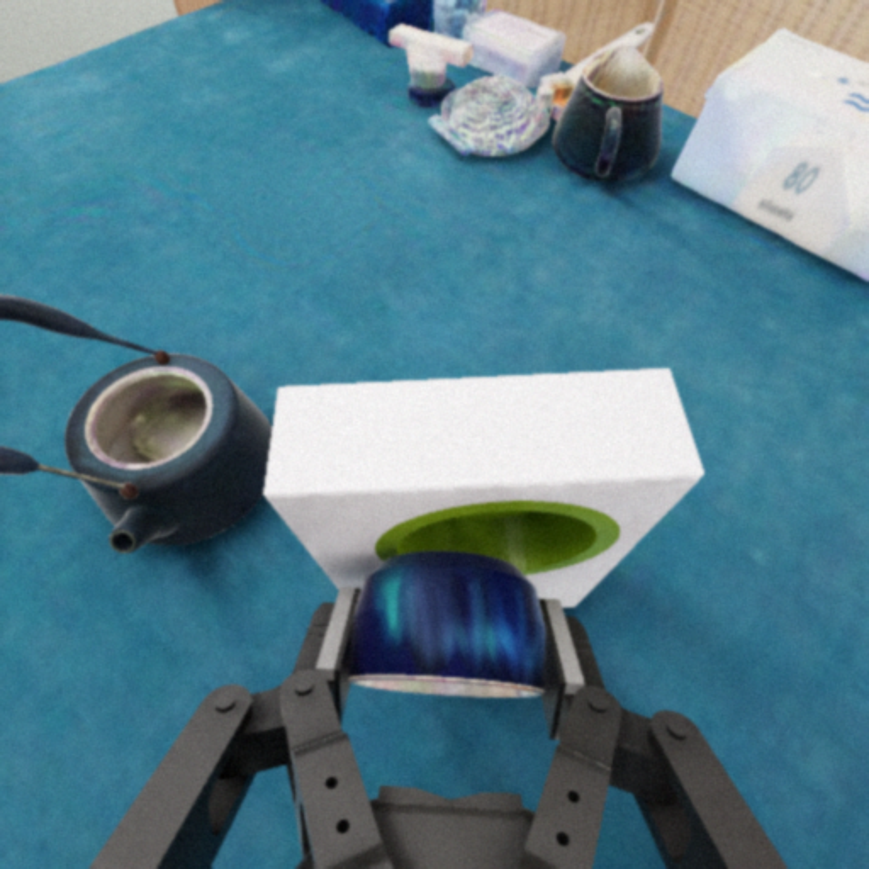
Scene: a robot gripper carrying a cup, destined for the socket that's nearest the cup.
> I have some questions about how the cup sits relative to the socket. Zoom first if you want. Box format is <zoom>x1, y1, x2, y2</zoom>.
<zoom>190, 349, 710, 869</zoom>
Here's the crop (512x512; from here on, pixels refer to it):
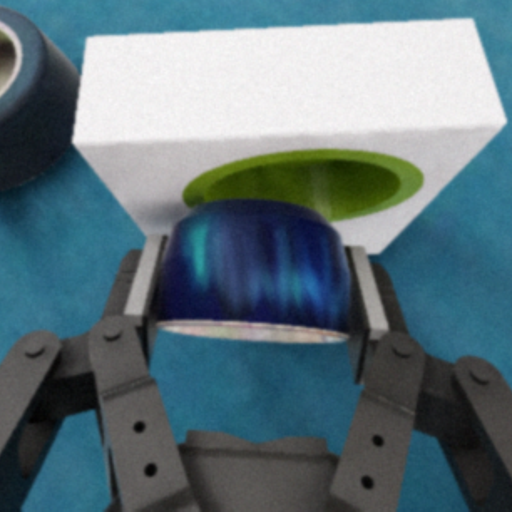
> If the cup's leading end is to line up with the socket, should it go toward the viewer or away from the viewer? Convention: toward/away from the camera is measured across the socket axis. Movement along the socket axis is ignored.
toward
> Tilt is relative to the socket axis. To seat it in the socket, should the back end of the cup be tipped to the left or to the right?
right
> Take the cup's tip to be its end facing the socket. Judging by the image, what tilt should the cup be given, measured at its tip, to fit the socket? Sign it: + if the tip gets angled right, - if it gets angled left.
-6°
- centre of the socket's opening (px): (301, 195)
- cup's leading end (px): (256, 218)
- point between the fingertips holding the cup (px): (254, 264)
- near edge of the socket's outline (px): (303, 159)
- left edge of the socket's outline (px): (204, 201)
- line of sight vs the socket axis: 73 degrees
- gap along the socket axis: 3.4 mm
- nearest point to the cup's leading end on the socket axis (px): (302, 205)
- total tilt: 6 degrees
